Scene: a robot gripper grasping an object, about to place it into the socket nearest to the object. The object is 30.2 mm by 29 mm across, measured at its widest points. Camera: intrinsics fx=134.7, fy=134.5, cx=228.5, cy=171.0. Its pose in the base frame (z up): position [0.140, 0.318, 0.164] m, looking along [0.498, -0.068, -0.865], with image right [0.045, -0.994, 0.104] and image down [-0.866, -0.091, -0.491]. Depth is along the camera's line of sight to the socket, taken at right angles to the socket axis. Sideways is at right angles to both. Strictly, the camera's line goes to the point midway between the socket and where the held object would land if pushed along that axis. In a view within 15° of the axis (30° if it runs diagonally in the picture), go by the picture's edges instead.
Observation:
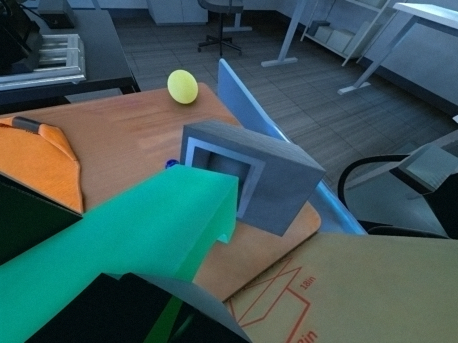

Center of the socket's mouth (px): (217, 181)
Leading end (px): (207, 196)
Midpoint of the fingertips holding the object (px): (107, 308)
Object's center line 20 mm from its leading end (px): (179, 228)
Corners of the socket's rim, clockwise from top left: (194, 145), (255, 166), (237, 212), (187, 193)
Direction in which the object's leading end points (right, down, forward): [0.36, -0.42, 0.83]
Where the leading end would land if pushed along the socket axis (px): (218, 178)
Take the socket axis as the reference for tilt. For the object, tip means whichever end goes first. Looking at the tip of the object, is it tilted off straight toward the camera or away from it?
Toward
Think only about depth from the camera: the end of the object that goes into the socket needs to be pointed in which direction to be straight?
Away from the camera
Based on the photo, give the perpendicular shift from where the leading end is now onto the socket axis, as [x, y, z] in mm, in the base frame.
[-1.4, -0.1, -2.0]
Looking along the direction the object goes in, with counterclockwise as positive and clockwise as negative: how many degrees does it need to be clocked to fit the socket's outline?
-13°
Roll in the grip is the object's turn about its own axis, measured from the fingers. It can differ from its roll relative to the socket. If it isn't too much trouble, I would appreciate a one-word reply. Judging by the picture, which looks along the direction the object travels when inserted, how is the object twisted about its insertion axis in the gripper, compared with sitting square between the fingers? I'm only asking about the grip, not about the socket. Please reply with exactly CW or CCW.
CCW
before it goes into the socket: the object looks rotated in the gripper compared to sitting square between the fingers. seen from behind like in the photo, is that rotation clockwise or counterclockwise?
counterclockwise
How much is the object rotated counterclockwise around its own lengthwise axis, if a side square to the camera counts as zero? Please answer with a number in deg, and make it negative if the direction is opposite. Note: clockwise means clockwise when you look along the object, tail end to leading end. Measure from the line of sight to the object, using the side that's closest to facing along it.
34
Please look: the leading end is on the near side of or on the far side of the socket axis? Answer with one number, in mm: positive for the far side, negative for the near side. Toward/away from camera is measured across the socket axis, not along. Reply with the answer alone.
-2
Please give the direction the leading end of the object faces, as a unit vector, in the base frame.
[0.79, -0.38, -0.48]
